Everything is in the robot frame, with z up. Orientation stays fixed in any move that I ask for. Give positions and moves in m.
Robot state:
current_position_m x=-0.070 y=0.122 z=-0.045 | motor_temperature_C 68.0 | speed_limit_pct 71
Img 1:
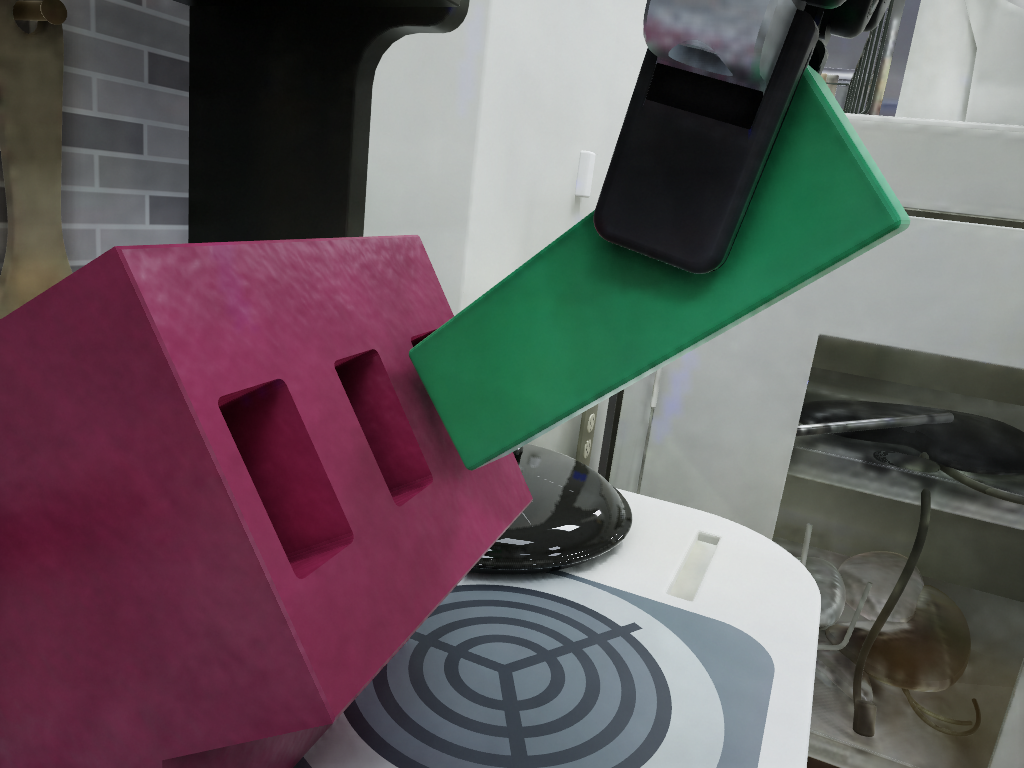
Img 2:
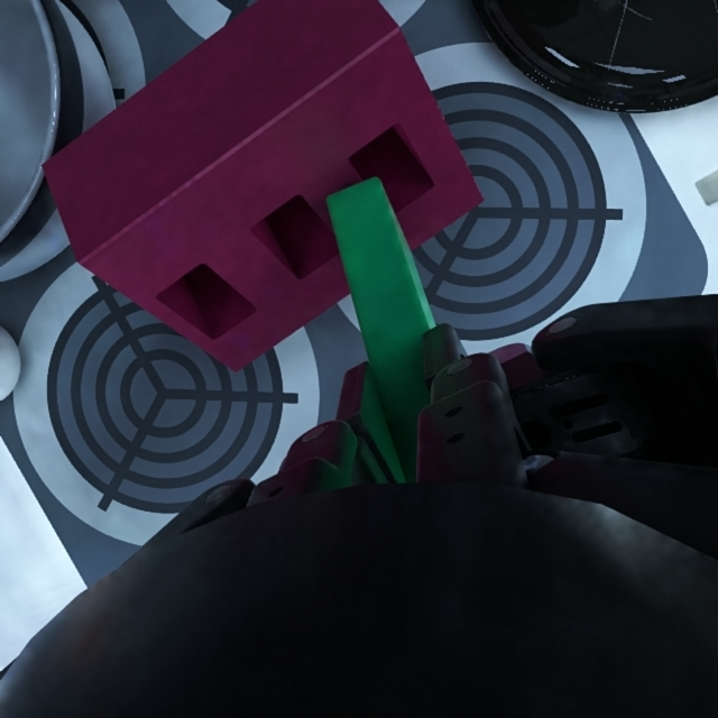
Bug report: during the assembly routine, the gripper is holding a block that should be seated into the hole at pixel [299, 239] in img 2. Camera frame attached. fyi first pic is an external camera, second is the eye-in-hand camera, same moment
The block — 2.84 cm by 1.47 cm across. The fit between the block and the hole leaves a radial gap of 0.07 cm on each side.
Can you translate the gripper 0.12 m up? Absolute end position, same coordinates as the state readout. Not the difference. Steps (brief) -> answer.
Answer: Now at x=-0.070 y=0.122 z=-0.045
Move by x=0.000 y=0.000 z=0.120
x: -0.070 + 0.000 = -0.070
y: 0.122 + 0.000 = 0.122
z: -0.045 + 0.120 = 0.075
So: x=-0.070 y=0.122 z=0.075
